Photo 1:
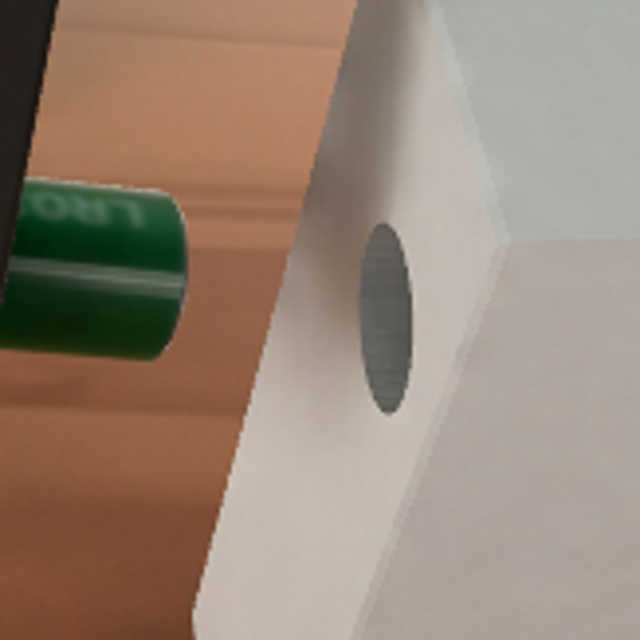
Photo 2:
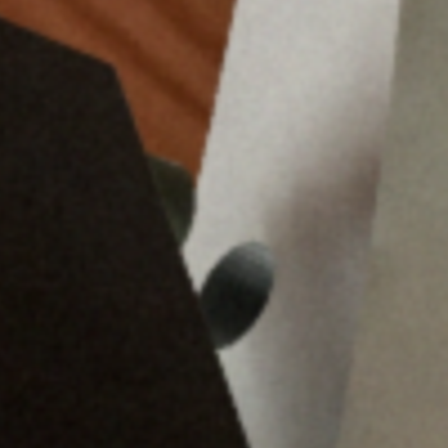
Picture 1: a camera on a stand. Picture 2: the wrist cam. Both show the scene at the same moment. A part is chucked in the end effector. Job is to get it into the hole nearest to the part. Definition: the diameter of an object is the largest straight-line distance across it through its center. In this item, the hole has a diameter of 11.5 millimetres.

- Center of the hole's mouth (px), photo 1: (384, 318)
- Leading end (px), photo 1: (162, 277)
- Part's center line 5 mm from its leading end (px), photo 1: (83, 269)
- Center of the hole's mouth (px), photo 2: (232, 295)
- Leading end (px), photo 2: (162, 219)
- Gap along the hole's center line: 12.8 mm
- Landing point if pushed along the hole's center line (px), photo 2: (266, 275)
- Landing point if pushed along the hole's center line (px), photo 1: (367, 272)
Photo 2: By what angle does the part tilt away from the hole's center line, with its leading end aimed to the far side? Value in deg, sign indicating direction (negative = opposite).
5
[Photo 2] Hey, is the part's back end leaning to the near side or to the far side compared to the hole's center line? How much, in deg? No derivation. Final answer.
Near side, 5 degrees
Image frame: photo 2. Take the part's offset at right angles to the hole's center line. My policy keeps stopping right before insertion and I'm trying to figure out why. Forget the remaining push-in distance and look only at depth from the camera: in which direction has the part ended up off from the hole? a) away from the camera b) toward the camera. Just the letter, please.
b
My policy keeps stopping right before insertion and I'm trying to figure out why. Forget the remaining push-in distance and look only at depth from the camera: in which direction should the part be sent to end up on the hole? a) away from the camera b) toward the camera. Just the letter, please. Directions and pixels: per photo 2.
a
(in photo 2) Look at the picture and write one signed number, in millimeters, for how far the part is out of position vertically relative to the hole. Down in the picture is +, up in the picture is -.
-3.2 mm
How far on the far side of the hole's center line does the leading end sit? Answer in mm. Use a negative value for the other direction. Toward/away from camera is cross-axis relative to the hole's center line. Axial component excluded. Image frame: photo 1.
3.7
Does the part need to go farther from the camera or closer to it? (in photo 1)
Closer to the camera, by 3.7 mm.
